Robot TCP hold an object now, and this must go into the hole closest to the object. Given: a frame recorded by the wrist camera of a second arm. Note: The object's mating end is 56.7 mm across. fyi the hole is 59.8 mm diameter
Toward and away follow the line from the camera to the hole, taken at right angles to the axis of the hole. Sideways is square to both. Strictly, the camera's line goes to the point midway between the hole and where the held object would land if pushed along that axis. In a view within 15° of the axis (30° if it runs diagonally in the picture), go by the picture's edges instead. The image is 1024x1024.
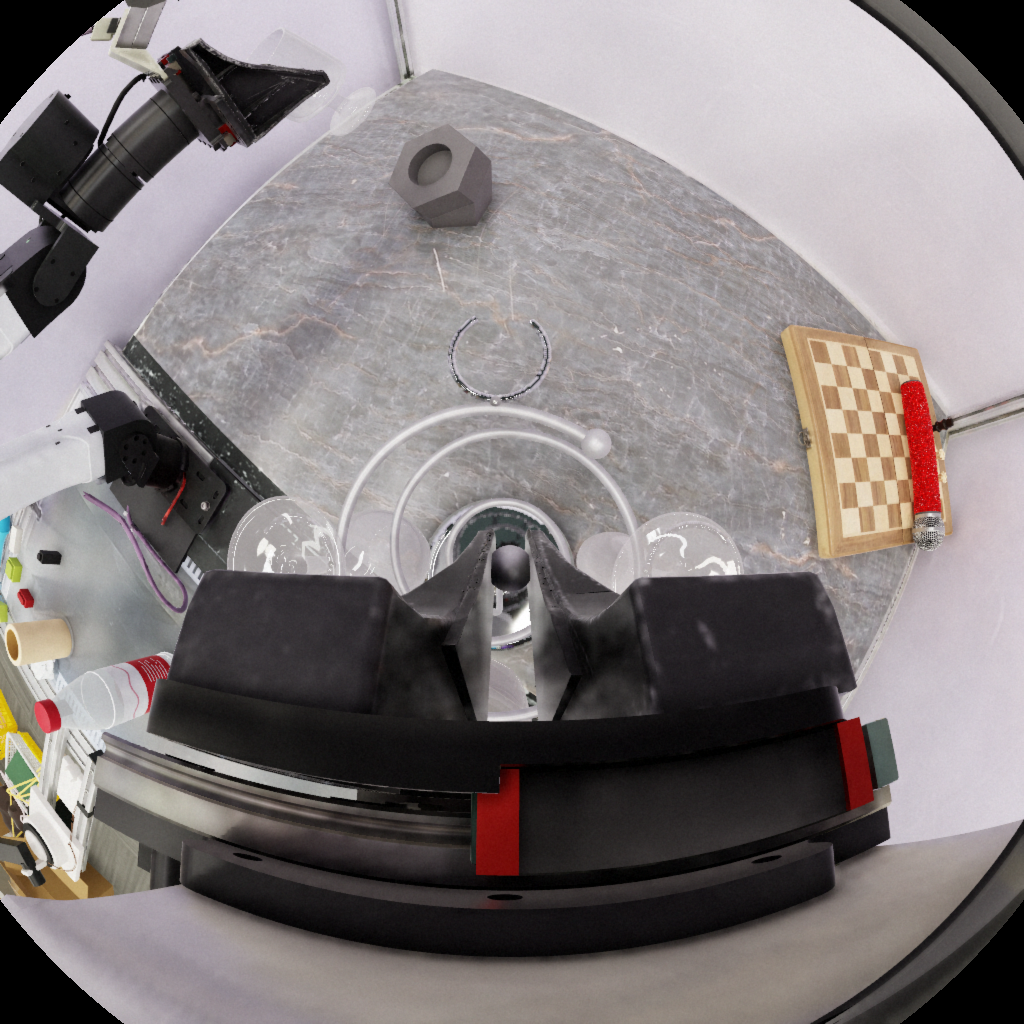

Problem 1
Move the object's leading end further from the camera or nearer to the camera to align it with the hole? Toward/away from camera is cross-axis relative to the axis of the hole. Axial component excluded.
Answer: further
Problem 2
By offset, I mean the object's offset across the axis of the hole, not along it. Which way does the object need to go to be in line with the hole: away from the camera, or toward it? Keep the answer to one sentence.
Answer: It needs to go away from the camera.
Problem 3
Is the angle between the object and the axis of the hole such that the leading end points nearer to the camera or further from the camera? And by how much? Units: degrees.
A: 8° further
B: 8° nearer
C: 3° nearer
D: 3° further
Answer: B
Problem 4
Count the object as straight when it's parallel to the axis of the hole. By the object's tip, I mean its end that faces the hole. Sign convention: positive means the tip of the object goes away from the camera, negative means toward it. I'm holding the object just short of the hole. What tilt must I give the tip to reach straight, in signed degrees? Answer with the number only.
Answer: 8
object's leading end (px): (354, 112)
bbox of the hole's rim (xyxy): [408, 143, 452, 185]
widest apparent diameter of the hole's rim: 50 px
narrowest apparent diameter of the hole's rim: 35 px
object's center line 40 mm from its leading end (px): (322, 94)
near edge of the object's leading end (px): (365, 119)
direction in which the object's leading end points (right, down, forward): [0.46, -0.15, 0.88]
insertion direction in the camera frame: [0.37, -0.24, 0.90]
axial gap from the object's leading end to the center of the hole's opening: 141.9 mm
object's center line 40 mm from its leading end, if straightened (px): (325, 94)
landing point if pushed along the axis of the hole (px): (433, 165)
